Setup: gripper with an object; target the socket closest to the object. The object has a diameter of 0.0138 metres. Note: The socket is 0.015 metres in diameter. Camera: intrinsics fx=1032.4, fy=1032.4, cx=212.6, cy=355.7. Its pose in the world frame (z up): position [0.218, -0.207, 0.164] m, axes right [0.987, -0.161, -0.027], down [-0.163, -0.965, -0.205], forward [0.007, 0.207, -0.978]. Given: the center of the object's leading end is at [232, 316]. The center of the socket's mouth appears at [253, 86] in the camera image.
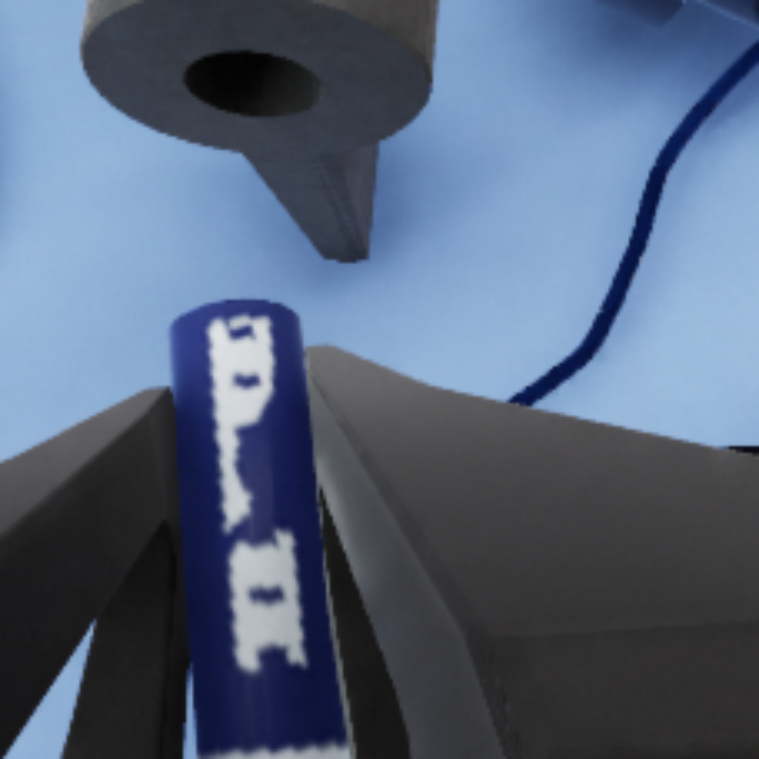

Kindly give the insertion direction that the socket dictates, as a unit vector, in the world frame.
[0.28, 0.96, 0.00]

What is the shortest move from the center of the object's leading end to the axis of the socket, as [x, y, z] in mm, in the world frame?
[-0.7, 0.2, 0.8]

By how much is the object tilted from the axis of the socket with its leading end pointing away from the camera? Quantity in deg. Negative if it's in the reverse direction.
10.2

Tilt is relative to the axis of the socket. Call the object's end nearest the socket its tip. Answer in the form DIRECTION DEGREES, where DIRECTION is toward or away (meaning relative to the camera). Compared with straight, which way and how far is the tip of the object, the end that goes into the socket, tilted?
away 10.2
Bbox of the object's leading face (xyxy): [166, 287, 299, 342]

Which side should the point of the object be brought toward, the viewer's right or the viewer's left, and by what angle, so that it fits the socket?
The viewer's right, 11.2°

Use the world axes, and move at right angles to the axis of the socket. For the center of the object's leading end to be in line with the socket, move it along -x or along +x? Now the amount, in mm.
-x, 0.7 mm
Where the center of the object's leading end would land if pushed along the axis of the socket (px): [259, 90]
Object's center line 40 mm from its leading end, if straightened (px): [185, 717]
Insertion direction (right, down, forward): [0.12, -0.97, 0.20]
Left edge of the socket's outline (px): [183, 78]
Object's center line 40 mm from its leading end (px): [271, 723]
